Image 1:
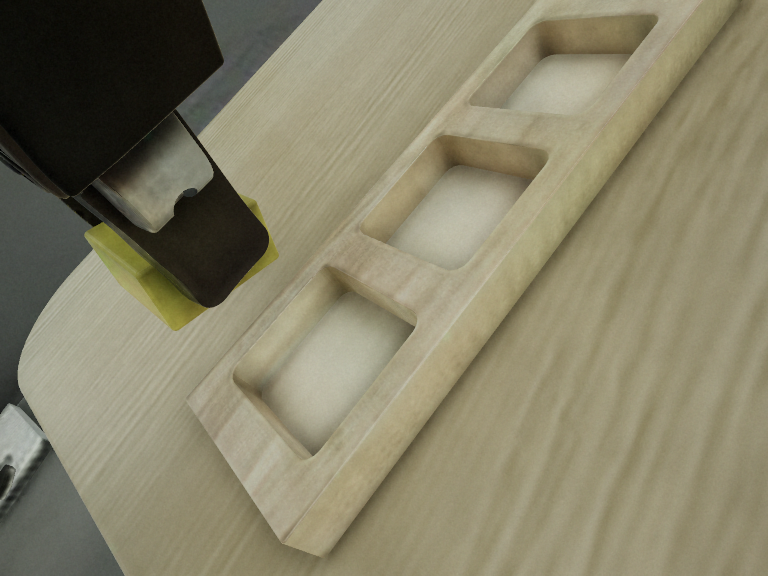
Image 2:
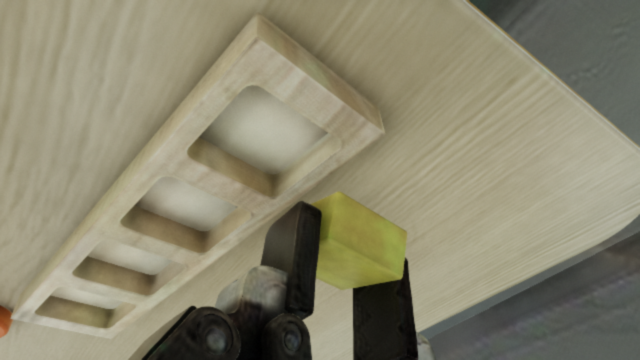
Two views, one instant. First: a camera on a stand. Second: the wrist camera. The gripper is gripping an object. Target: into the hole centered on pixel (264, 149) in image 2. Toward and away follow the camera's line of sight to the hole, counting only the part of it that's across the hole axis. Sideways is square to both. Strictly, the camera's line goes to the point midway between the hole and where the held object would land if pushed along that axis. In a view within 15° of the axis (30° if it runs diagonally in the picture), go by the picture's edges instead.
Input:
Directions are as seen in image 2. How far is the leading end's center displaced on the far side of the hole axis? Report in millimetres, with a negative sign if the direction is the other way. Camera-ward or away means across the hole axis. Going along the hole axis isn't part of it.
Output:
+20.2
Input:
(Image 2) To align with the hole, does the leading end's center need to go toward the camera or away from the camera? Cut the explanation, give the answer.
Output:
Toward
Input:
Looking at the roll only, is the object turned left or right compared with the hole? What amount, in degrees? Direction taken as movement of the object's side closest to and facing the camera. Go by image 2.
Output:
Left, 6°
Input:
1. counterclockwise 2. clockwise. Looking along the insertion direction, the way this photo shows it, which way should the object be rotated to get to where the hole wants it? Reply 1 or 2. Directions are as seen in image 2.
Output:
2
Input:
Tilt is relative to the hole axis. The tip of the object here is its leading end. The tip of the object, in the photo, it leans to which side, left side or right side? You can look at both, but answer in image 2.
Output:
right
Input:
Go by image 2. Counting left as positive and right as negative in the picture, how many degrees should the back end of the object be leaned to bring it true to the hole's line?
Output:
-16°
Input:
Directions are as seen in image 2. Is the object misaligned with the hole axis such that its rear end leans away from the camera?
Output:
Yes
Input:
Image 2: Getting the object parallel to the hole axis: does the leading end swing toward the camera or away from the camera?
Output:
Away
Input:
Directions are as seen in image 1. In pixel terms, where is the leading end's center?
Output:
[199, 272]
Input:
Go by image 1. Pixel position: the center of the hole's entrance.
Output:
[317, 348]
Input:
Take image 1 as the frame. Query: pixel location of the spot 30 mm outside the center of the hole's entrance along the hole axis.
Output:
[230, 272]
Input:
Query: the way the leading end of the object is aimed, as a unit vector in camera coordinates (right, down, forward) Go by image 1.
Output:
[0.20, 0.74, 0.65]
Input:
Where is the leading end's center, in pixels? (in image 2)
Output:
[345, 222]
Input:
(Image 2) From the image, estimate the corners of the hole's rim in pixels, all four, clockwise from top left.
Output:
[251, 80], [345, 144], [273, 200], [180, 154]
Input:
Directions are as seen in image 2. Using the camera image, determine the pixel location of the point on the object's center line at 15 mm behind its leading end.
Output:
[337, 262]
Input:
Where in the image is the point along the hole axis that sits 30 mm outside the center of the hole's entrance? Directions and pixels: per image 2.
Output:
[262, 222]
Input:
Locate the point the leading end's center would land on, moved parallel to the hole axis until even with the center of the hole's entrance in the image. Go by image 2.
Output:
[339, 182]
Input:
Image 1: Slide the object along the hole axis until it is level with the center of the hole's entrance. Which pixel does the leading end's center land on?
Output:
[246, 310]
